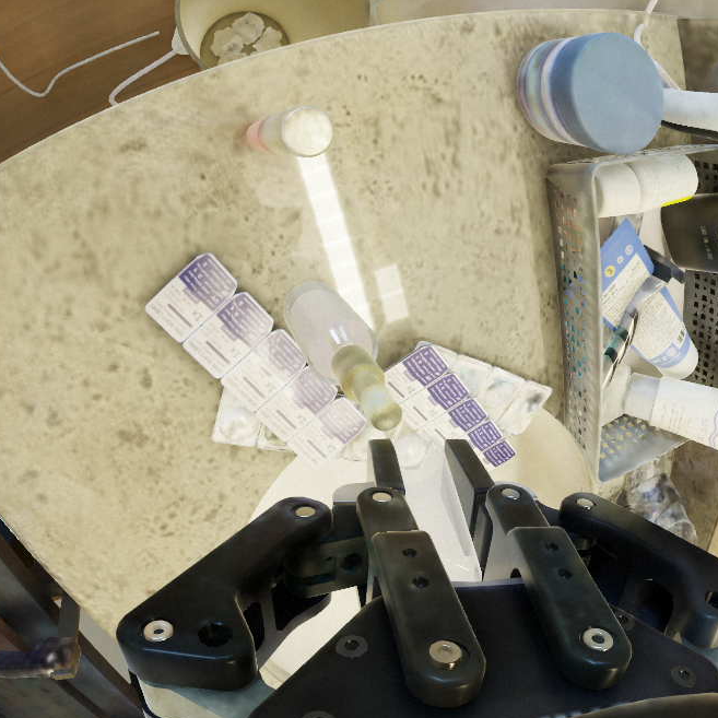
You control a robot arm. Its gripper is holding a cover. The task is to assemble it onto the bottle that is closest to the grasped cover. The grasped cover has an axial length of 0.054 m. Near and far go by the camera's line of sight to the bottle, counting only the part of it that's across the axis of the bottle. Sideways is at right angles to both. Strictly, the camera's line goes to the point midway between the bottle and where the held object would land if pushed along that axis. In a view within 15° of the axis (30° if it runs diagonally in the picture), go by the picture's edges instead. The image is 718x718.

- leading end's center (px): (412, 458)
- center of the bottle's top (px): (388, 418)
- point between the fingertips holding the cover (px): (415, 467)
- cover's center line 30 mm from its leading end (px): (429, 521)
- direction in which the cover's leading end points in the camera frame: [-0.05, -0.60, 0.80]
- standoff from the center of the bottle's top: 23 mm
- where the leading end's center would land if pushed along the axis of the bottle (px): (389, 423)
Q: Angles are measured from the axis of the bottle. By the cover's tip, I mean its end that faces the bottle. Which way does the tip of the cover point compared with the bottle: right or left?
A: Right
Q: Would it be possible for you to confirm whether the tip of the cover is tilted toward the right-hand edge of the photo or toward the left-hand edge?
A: It is tilted toward the right-hand edge.
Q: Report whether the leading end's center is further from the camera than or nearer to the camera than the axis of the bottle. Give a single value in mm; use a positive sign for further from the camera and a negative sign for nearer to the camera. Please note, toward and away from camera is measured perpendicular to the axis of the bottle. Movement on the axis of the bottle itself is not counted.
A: 2
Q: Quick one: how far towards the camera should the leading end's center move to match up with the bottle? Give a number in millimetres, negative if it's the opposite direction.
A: 2
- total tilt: 12°
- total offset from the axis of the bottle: 3 mm
